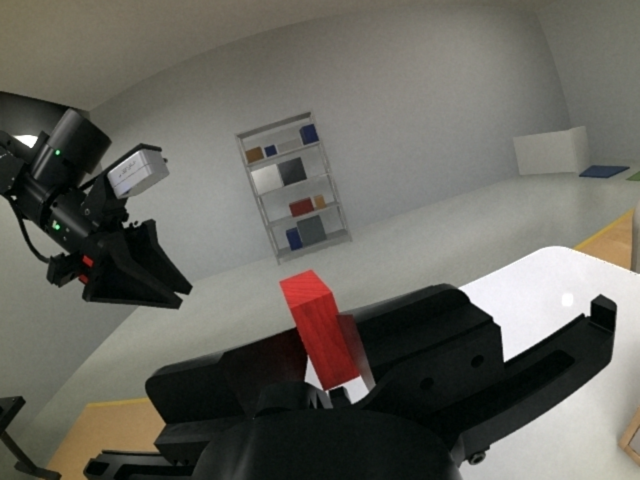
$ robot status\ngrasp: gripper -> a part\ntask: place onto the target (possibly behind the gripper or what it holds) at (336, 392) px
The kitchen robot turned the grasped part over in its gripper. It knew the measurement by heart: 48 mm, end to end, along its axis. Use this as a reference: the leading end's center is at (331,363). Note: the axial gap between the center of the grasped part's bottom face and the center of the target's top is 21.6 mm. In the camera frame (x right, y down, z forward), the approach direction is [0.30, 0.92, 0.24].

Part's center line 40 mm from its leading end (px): (307,300)
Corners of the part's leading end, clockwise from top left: (307,352), (336,340), (360,376), (324,392)
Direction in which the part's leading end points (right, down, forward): [0.30, 0.93, 0.21]
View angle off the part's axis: 54.3 degrees
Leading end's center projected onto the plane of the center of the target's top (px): (341,390)
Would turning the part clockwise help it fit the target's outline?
Yes.
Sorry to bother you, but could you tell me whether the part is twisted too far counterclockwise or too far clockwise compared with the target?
Counterclockwise
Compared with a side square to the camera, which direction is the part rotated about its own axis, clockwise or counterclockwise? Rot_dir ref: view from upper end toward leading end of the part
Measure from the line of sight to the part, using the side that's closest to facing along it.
Counterclockwise
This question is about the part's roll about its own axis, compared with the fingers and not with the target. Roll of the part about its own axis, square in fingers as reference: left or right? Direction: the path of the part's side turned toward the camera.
Right
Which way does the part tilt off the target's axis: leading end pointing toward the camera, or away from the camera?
Toward
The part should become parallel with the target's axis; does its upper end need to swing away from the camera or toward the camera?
Toward
